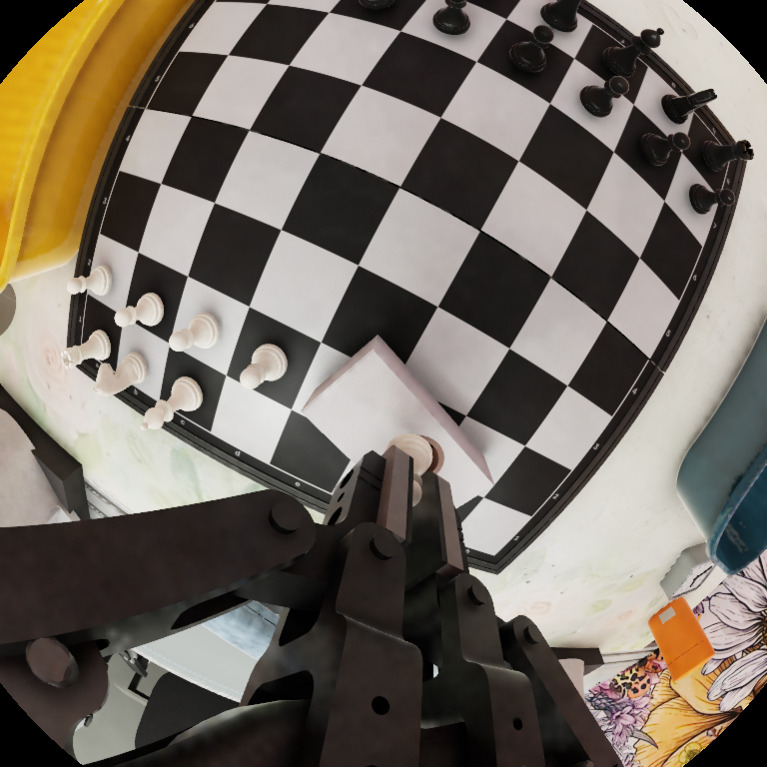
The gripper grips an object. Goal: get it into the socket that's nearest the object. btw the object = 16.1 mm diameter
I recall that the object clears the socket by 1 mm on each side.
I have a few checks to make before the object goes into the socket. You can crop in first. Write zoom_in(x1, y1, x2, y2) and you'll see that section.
zoom_in(300, 340, 480, 520)
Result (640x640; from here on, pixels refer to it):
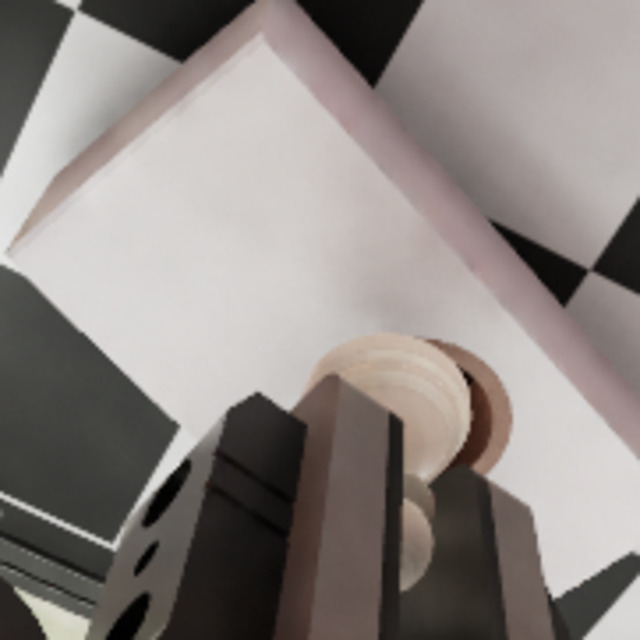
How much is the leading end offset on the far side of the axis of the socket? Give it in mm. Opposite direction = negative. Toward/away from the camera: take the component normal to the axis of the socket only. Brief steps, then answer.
Leading end at (385, 402), socket at (411, 425)
Gap along the axis ≈ 13.6 mm
Pushed straight in, it lands at (384, 333)
Its miss has a component of 92.8 px nearer to the camera
Scale that way ≈ 7.83 px/mm
Offset = 92.8 / 7.83 = 11.9 mm
Final answer: -11.9
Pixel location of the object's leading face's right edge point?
(469, 399)
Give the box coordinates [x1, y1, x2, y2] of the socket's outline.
[329, 355, 492, 490]
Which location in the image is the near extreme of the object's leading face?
(382, 329)
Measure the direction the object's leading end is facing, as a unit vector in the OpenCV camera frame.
[0.08, -0.35, 0.93]
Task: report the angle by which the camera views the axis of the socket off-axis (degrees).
34
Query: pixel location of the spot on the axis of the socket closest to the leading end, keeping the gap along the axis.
(415, 499)
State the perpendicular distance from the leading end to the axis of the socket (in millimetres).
12.1
